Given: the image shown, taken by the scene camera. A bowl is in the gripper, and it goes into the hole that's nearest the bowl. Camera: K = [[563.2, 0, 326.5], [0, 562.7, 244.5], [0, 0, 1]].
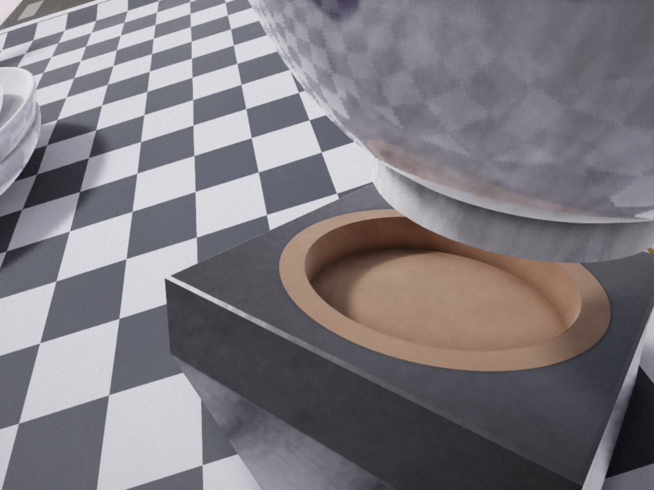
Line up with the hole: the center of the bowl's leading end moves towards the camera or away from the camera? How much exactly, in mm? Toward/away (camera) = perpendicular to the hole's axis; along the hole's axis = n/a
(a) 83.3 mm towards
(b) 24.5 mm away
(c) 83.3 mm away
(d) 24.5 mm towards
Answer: b
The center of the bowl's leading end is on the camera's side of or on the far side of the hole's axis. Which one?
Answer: camera's side
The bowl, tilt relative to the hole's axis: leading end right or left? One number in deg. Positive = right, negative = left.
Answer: -2
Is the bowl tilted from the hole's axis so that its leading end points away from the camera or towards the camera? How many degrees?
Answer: away, 7 degrees
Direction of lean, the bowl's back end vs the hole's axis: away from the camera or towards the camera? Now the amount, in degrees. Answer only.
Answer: towards, 7 degrees
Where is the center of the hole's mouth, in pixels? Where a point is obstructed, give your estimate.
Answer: [438, 269]
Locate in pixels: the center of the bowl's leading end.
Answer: [511, 184]
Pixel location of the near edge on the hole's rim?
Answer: [418, 343]
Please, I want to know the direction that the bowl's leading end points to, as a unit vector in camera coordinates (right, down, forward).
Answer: [-0.06, 0.84, 0.54]
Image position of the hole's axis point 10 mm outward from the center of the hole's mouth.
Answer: [444, 233]
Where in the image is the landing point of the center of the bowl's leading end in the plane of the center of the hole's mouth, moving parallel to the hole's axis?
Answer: [479, 331]
